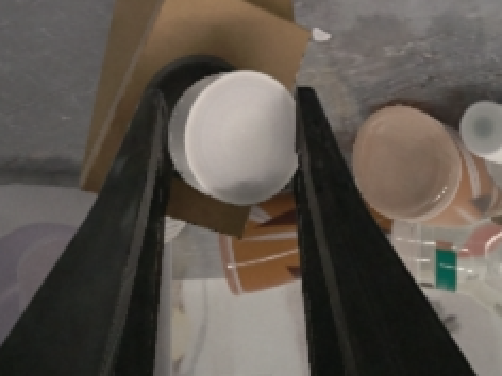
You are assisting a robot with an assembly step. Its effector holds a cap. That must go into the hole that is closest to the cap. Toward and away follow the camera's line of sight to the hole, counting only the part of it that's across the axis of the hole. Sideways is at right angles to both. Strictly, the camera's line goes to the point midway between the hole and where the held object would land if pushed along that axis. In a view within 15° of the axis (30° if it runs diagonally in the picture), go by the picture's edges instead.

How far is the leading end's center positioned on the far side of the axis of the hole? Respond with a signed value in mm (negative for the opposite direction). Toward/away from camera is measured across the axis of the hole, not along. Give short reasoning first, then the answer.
Leading end at (225, 132), hole at (198, 116)
Gap along the axis ≈ 23.1 mm
Pushed straight in, it lands at (203, 121)
Its miss has a component of 6.4 px away from the camera
Scale that way ≈ 3.09 px/mm
Offset = 6.4 / 3.09 = 2.1 mm
So: 2.1

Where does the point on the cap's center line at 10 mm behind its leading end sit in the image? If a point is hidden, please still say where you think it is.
(237, 134)

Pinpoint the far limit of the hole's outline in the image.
(244, 138)

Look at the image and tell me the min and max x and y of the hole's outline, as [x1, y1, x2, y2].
[143, 61, 249, 173]

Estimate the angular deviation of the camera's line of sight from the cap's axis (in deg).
18

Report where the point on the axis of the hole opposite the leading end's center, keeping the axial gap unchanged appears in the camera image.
(220, 126)

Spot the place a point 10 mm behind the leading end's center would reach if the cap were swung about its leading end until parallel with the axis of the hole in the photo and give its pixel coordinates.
(237, 138)
